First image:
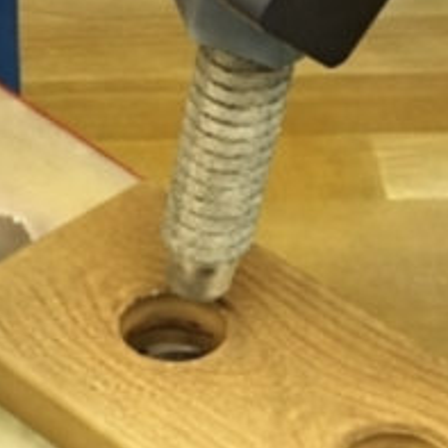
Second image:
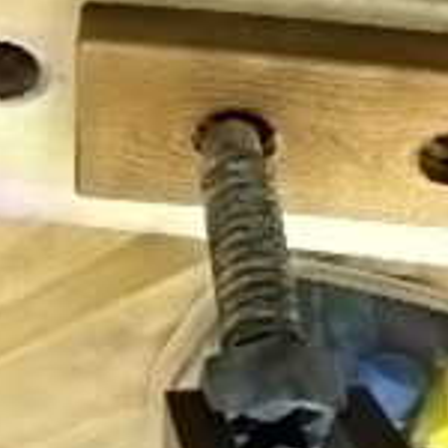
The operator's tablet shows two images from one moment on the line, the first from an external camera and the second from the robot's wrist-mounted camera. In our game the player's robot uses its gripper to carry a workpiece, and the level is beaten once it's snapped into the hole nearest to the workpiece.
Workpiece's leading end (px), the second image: (229, 135)
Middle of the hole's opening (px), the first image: (173, 324)
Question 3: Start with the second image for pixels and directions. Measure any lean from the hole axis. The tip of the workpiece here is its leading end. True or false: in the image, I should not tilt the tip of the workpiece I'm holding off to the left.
True
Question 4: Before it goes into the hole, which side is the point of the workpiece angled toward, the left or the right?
It's angled toward the left.
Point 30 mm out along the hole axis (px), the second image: (229, 304)
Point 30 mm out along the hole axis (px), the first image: (178, 127)
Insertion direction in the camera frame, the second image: [0.13, -0.85, 0.52]
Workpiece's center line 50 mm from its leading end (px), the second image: (273, 428)
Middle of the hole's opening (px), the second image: (234, 140)
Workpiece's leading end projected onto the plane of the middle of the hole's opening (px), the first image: (195, 302)
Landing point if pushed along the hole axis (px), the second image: (230, 118)
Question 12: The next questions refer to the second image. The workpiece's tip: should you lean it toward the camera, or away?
toward
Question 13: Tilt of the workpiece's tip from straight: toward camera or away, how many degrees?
Away, 2°
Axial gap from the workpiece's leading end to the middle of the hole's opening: 3.3 mm
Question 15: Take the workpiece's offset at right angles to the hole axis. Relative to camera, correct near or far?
Far
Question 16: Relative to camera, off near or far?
Near
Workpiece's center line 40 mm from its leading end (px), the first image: (251, 25)
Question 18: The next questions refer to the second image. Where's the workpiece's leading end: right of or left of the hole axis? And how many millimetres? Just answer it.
Left, 0.7 mm
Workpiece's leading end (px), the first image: (196, 281)
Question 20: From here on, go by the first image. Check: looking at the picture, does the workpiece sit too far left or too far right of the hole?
Too far right
